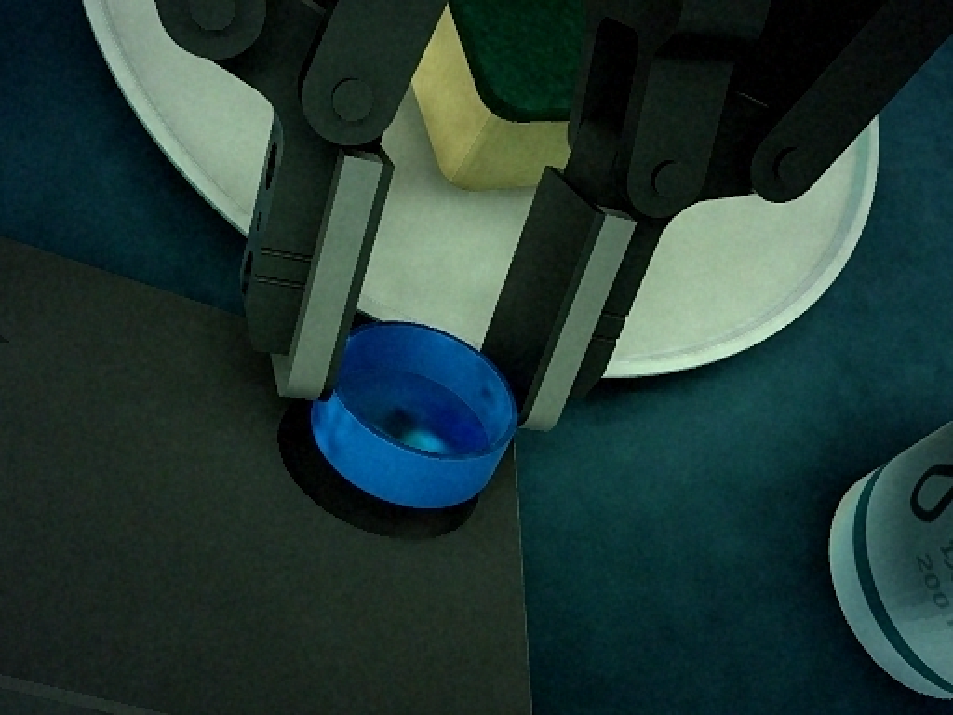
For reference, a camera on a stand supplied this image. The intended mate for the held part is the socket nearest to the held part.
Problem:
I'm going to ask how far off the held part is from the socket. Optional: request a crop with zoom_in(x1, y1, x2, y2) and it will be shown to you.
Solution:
zoom_in(250, 270, 610, 630)
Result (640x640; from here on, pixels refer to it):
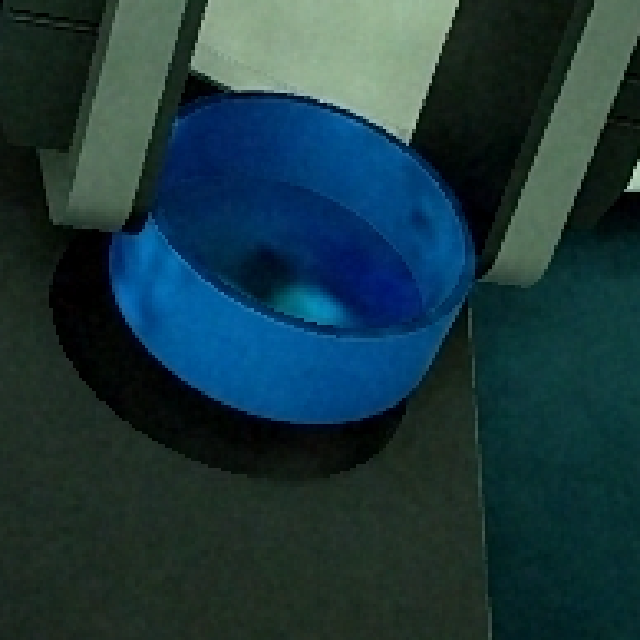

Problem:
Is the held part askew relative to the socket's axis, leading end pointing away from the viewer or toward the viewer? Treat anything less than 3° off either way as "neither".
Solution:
Away

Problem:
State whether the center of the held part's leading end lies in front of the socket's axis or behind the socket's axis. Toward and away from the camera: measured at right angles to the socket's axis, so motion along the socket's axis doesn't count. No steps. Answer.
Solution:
Behind

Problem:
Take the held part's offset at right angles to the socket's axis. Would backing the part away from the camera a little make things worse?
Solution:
Yes

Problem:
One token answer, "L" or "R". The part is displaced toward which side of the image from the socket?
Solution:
R

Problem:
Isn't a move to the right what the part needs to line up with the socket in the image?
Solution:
No

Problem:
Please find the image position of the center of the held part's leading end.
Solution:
(274, 293)

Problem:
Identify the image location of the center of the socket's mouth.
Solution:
(234, 334)

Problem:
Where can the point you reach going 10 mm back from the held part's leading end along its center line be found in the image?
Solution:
(310, 212)

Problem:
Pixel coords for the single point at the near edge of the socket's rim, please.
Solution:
(176, 452)

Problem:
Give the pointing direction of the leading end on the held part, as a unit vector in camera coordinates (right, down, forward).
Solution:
[-0.35, 0.73, 0.59]

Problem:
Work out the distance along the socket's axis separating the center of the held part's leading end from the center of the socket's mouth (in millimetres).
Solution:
2.7 mm

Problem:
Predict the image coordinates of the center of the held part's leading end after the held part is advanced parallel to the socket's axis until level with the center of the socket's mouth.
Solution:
(263, 315)

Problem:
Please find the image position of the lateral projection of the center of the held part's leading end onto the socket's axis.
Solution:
(245, 312)
